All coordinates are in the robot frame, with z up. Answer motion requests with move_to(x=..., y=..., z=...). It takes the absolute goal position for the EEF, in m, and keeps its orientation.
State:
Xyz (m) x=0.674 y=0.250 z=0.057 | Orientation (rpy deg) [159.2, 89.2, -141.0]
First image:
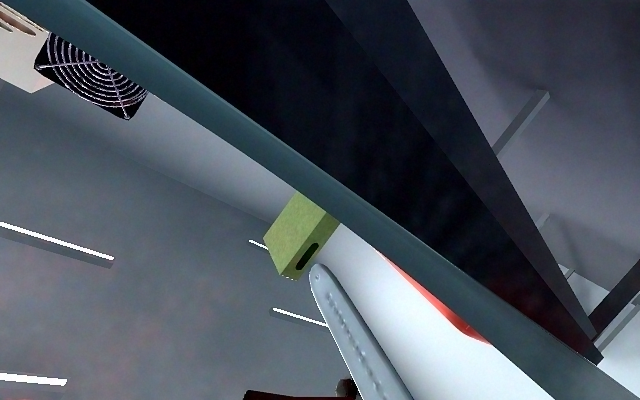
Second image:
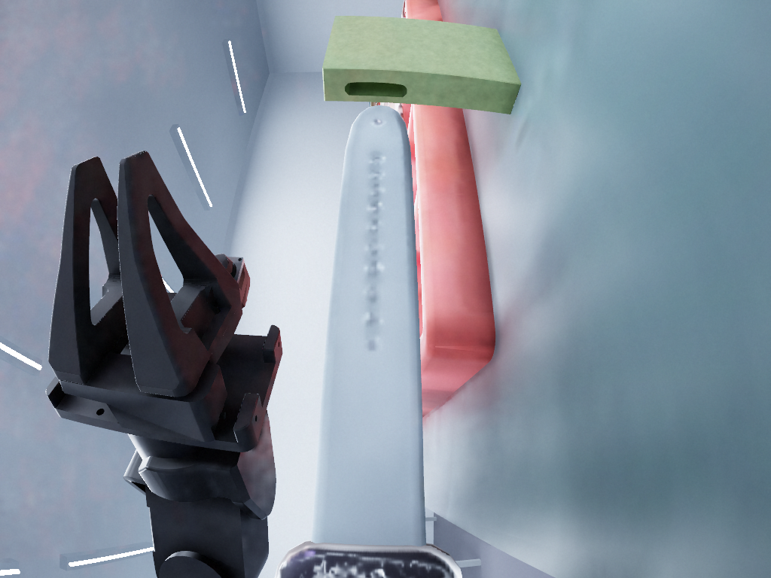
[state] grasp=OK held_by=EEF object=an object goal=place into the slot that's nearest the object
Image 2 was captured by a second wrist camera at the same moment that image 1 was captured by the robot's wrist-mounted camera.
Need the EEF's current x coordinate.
0.674 m
